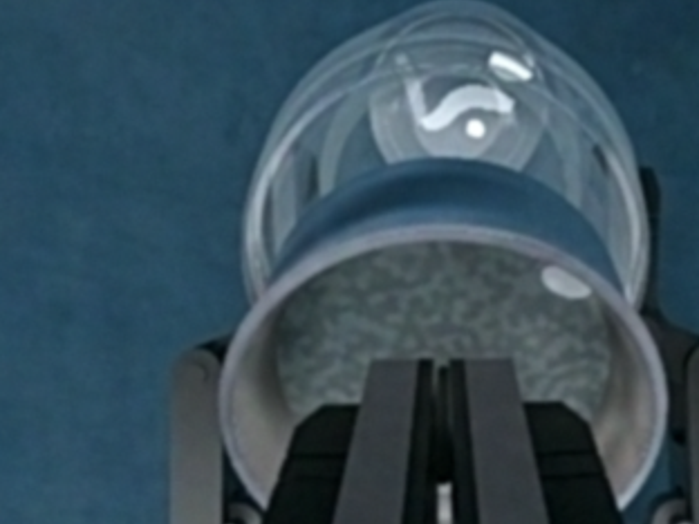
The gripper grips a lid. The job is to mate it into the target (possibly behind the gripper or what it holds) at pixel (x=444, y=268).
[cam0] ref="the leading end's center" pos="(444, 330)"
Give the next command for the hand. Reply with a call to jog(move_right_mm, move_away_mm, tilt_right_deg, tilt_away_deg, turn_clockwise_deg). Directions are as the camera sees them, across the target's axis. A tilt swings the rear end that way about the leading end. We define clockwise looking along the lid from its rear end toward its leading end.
jog(-0.5, -2.8, -2, -11, 0)
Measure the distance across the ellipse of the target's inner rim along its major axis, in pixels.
362
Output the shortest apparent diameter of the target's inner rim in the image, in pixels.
347
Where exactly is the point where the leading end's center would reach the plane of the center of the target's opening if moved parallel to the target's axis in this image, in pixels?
(446, 286)
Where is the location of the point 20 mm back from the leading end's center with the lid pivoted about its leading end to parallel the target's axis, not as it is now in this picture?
(440, 394)
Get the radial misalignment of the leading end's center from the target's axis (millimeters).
2.9
